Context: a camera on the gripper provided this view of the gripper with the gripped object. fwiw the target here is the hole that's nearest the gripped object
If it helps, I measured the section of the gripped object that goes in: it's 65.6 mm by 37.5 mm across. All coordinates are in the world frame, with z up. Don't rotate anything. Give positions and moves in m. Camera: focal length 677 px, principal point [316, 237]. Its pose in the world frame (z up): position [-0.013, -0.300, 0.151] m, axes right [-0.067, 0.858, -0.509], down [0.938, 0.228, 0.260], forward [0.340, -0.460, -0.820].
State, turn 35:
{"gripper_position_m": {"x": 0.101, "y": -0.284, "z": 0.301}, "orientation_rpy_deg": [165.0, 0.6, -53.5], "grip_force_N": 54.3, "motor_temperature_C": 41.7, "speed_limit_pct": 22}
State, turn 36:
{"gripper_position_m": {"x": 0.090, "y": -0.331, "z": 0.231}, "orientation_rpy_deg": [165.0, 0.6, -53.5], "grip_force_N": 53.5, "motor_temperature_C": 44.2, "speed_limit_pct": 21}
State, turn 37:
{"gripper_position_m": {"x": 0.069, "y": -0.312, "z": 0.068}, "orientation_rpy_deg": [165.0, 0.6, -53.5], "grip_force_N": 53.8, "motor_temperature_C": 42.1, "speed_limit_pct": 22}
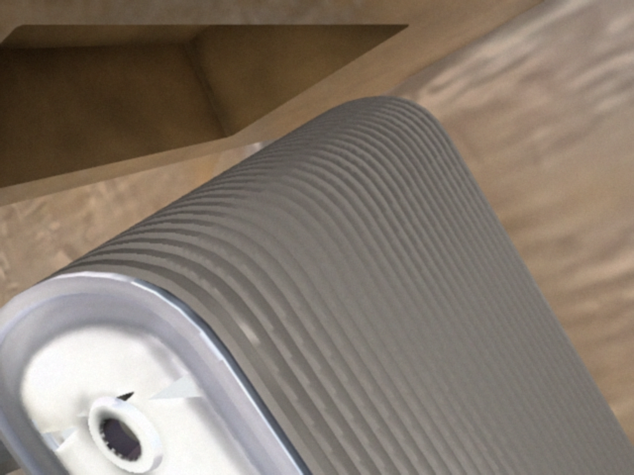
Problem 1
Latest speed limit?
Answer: 22%
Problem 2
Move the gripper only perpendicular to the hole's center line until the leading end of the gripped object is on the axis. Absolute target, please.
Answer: {"x": 0.068, "y": -0.311, "z": 0.070}
